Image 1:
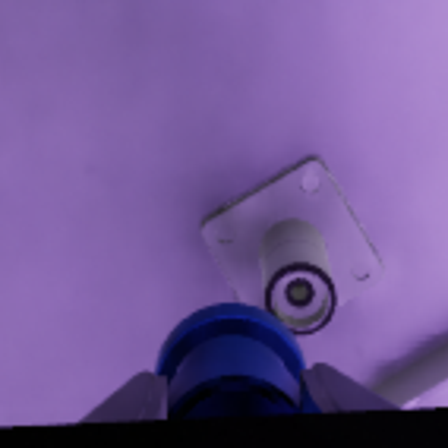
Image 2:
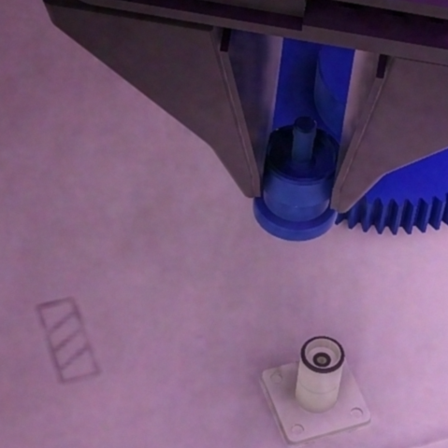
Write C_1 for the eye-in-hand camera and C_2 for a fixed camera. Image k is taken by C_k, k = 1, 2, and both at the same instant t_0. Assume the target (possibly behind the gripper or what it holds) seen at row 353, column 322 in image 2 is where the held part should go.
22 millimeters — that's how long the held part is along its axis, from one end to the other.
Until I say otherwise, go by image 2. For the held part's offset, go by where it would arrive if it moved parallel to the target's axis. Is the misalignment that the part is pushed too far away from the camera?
Yes

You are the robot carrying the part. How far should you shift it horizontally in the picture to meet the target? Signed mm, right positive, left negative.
+8.5 mm

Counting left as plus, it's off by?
8.5 mm
